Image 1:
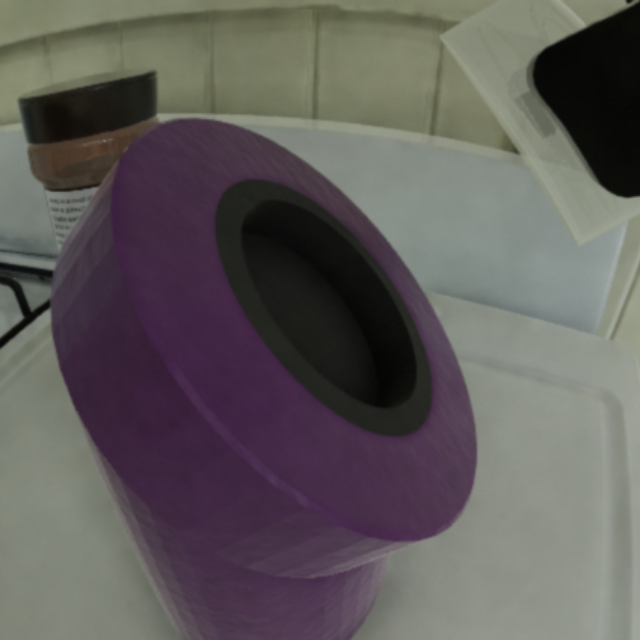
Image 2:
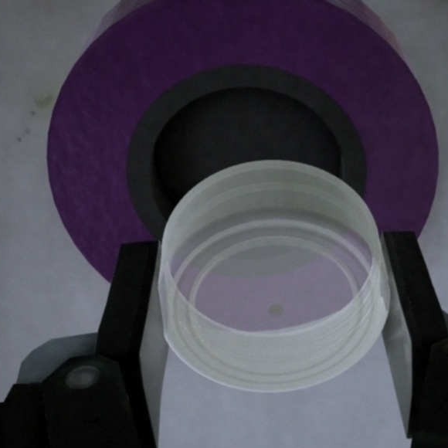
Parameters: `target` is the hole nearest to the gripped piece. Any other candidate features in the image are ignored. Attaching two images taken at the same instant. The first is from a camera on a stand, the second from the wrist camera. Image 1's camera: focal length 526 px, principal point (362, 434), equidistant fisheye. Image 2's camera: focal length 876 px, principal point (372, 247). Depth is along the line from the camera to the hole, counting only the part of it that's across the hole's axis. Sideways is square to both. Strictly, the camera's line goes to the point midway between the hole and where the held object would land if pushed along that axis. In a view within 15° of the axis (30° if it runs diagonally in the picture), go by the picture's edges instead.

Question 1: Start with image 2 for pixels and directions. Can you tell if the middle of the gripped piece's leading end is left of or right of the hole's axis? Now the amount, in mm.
5.2 mm right
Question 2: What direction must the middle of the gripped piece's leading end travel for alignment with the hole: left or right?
Left
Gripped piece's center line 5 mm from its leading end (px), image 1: (536, 125)
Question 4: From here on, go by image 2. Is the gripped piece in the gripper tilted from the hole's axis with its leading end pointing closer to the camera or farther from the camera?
Closer
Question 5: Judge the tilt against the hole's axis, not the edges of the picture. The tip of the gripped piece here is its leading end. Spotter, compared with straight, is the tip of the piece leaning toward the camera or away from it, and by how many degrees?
Toward the camera, 3°
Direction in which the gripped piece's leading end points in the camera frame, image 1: [-0.78, 0.39, 0.49]
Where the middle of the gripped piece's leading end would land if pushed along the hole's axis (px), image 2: (269, 161)
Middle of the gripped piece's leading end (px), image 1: (512, 139)
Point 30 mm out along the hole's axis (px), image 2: (247, 241)
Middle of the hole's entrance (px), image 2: (248, 178)
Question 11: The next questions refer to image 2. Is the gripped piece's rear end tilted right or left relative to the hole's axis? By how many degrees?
1° right
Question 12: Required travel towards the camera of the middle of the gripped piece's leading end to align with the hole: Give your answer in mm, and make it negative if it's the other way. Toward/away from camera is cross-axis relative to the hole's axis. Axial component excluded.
-4.8
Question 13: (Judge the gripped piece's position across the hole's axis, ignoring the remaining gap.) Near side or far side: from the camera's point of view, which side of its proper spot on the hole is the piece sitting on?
Near side
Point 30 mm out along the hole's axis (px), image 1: (468, 205)
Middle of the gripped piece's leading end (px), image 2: (272, 254)
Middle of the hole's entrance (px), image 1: (339, 296)
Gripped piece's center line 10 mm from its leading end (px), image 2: (273, 284)
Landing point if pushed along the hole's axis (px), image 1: (331, 269)
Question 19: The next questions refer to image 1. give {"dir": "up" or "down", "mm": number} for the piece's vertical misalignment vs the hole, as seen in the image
{"dir": "up", "mm": 5.1}
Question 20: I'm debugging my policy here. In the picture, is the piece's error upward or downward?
Upward
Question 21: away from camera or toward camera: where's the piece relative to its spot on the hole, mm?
away from camera, 4.8 mm
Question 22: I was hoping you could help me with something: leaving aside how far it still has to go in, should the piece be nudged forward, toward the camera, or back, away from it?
forward
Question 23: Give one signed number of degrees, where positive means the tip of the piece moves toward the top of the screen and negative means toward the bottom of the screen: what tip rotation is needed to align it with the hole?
-3
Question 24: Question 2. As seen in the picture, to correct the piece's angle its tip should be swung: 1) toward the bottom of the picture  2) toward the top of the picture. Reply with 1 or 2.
1
